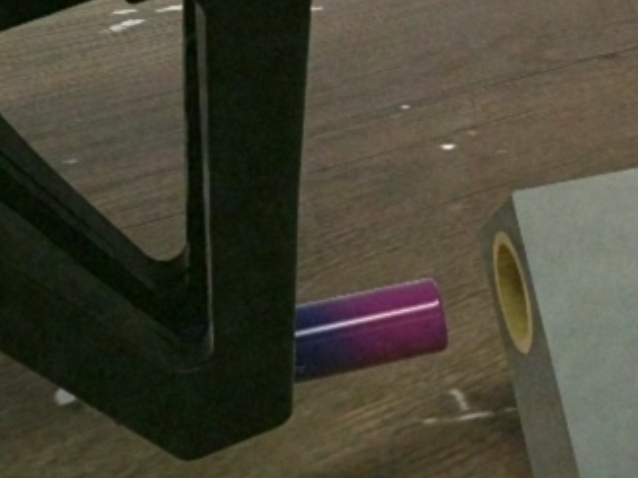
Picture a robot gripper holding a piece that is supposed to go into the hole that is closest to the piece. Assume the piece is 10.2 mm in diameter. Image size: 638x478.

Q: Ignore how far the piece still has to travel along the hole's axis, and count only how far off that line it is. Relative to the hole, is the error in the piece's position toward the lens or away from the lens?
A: Away from the lens

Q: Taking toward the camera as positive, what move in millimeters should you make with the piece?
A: 3 mm

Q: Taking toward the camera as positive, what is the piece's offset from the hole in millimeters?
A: -3 mm

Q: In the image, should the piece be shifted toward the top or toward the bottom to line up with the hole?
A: Toward the top

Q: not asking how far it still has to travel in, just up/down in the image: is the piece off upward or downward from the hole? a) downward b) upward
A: a
